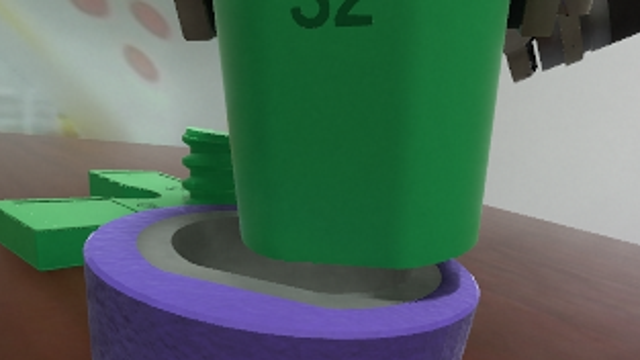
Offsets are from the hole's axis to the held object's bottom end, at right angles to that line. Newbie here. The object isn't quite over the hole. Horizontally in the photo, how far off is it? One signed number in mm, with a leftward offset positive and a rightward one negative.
-10.6 mm
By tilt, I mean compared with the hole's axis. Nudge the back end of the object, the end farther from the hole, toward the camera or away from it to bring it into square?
Away from it
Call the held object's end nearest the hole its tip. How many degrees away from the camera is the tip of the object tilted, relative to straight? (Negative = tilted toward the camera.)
3°
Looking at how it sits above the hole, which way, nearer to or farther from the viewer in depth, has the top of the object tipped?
Toward the viewer
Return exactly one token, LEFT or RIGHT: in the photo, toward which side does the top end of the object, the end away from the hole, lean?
LEFT
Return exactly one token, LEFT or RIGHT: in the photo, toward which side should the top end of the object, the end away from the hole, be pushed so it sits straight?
RIGHT
